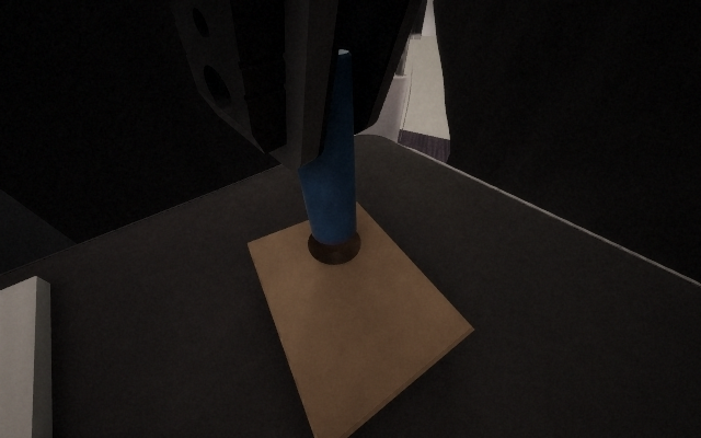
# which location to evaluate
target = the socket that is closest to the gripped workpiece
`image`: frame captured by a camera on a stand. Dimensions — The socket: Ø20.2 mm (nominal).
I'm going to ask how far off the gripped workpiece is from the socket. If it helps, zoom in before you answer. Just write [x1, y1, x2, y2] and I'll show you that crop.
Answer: [250, 120, 420, 290]
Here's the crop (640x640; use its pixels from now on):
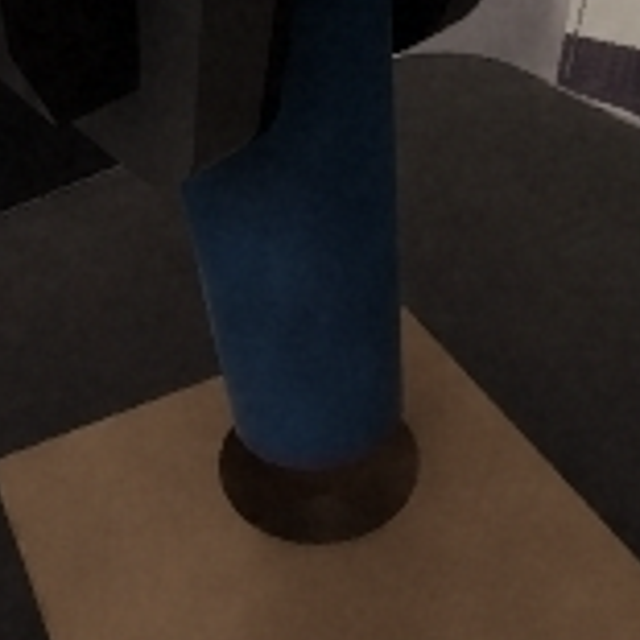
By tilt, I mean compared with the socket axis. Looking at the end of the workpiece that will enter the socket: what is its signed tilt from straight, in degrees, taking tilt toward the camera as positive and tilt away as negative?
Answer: 4.2°
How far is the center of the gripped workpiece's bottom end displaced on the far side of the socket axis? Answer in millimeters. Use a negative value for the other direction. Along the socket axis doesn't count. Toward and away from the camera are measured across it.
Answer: 0
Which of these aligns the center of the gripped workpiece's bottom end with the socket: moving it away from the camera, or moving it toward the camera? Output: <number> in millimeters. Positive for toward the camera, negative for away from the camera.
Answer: 0
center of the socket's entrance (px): (320, 458)
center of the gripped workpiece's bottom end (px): (318, 409)
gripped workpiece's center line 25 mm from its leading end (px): (288, 167)
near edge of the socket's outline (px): (322, 544)
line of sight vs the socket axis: 38.3°
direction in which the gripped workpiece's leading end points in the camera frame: [0.04, 0.74, 0.67]
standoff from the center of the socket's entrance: 8 mm
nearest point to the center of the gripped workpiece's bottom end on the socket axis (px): (318, 407)
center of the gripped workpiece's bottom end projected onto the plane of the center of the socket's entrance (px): (320, 459)
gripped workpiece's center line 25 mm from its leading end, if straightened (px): (312, 179)
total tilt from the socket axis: 5.8°
